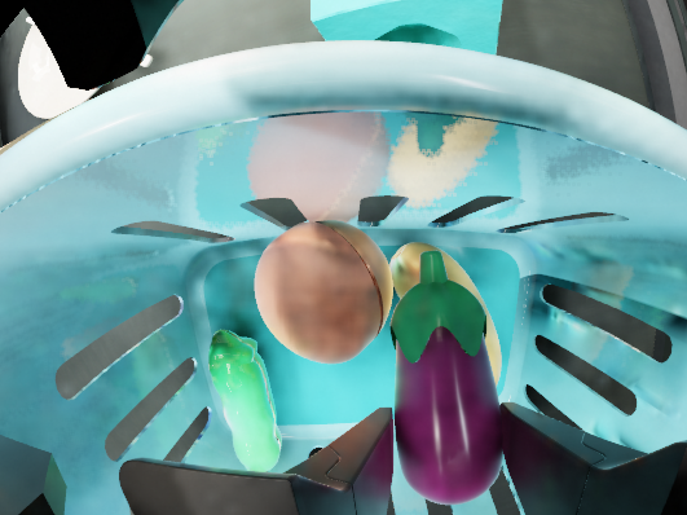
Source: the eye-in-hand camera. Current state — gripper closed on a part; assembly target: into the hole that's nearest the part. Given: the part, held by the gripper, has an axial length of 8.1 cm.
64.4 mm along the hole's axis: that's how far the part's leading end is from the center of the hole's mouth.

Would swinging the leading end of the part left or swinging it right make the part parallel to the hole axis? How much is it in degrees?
0 degrees
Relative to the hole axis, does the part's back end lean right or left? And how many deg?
0 degrees
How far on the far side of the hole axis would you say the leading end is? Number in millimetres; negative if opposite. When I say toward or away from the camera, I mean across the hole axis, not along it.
2
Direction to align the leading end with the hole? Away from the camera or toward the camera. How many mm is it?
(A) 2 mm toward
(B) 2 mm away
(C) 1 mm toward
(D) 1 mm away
A
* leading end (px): (430, 251)
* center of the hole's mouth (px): (412, 52)
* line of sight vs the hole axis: 55 degrees
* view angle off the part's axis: 88 degrees
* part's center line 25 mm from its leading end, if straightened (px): (439, 337)
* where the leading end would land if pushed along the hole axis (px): (404, 56)
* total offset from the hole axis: 3 mm
